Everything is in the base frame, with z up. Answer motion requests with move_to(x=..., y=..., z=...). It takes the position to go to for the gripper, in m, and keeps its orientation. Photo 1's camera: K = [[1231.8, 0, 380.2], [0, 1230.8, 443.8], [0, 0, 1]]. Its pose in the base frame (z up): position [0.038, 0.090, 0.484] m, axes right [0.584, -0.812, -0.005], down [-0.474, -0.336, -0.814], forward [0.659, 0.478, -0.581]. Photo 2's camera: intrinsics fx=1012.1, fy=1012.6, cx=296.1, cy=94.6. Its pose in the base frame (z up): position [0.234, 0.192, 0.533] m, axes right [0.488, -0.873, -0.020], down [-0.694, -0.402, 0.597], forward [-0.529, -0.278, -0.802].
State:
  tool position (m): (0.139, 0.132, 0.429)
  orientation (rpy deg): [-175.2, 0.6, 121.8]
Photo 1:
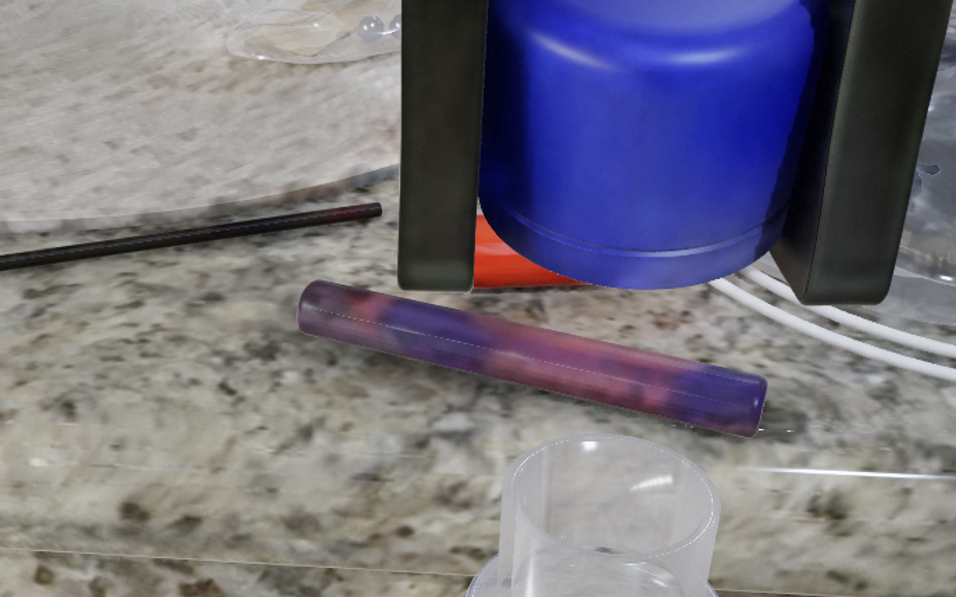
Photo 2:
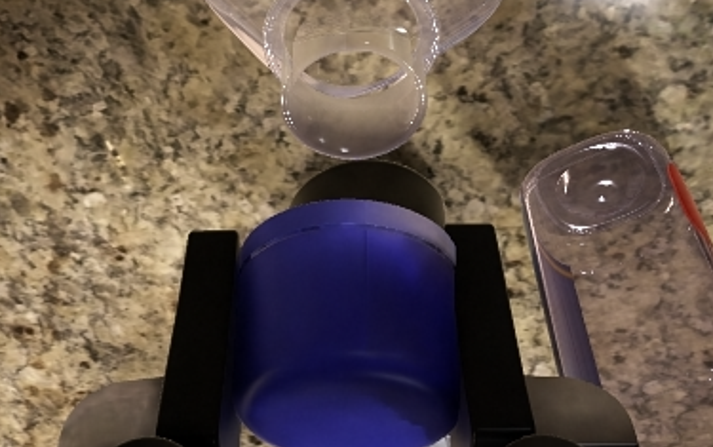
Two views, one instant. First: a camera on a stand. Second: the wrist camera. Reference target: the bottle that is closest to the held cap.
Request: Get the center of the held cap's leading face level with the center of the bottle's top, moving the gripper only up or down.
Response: move_to(x=0.139, y=0.132, z=0.391)
